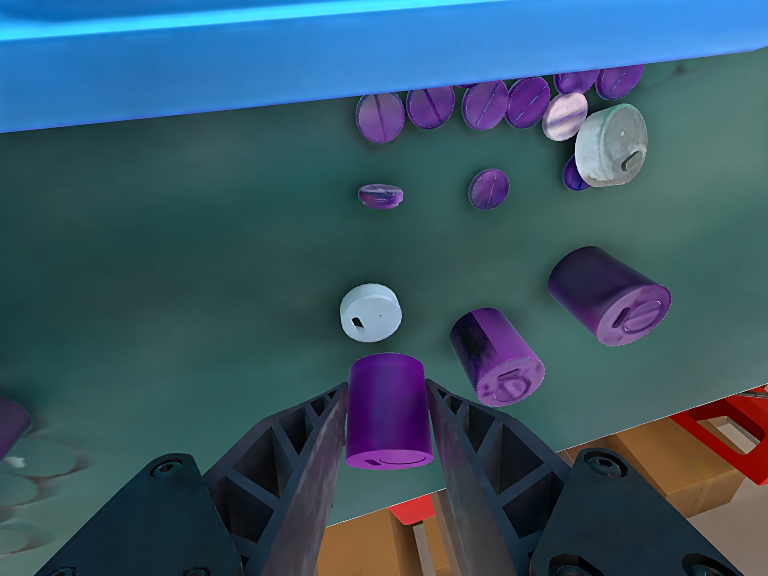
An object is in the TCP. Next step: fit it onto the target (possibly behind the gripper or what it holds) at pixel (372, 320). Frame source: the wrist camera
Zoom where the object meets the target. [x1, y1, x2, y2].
[240, 250, 490, 500]
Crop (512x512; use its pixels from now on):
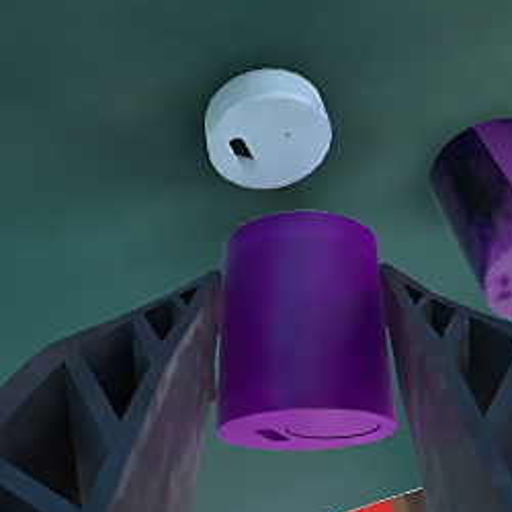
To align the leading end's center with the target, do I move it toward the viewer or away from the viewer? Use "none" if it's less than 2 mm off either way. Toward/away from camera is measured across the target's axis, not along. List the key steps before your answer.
Leading end at (300, 246), target at (271, 143)
Gap along the axis ≈ 12.6 mm
Pushed straight on, it lands at (287, 198)
Its miss has a component of 56.7 px away from the viewer
Scale that way ≈ 3.95 px/mm
Offset = 56.7 / 3.95 = 14.4 mm
=> Toward
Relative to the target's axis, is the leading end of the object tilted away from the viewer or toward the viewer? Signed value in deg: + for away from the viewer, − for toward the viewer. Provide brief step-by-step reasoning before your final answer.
If it were straight, the object would be seen about 49° from end-on
It's seen about 65° from end-on
Its back end leans 65 - 49 = 16° away from the viewer, so its leading end points toward the viewer
=> -16
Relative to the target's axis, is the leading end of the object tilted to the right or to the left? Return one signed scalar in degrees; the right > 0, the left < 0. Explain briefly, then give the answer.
Leading end at (300, 246)
30 mm back along its center line: (306, 431)
If it were straight, that would be at (339, 404)
The difference has a component of 39.1 px to the left
At about 6.82 px/mm, that's 39.1 / 6.82 = 5.7 mm
Its back end leans asin(5.7 / 30) = 11° that way, so its leading end points to the right
=> 11
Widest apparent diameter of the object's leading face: 152 px
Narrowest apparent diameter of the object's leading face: 67 px
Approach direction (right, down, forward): [-0.18, -0.54, 0.82]
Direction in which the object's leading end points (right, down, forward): [-0.03, -0.77, 0.64]
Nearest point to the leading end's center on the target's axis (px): (282, 190)
